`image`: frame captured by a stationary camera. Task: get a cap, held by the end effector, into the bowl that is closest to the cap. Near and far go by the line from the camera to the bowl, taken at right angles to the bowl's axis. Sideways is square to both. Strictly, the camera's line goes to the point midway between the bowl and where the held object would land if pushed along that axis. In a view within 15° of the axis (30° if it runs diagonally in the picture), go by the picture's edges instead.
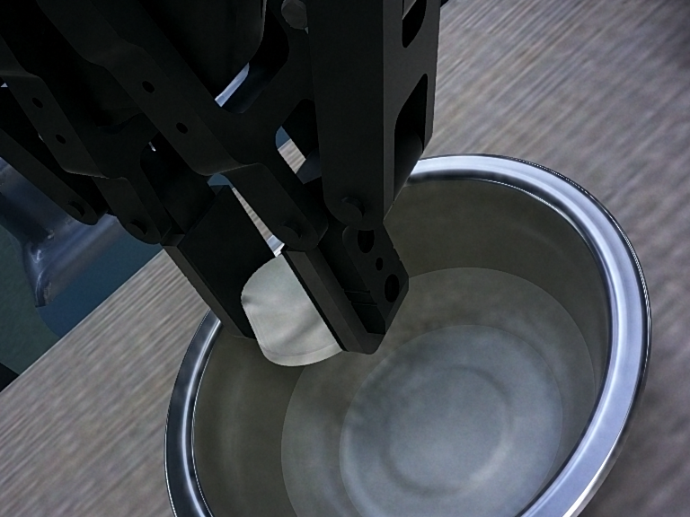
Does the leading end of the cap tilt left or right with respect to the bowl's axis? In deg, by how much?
Left, 16°

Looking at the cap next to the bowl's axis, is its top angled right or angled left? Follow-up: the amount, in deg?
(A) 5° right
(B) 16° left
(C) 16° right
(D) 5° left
C

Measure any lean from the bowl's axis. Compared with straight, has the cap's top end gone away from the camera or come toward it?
Away

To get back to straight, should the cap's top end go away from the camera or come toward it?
Toward

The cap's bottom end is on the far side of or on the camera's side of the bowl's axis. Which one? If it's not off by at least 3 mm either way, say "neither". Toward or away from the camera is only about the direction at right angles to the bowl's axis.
Far side
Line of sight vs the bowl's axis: 43°
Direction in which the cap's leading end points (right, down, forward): [0.32, 0.82, 0.48]
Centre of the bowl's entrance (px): [373, 347]
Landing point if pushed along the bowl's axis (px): [335, 346]
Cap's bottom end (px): [316, 326]
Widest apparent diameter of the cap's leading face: 118 px
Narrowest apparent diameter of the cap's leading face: 63 px
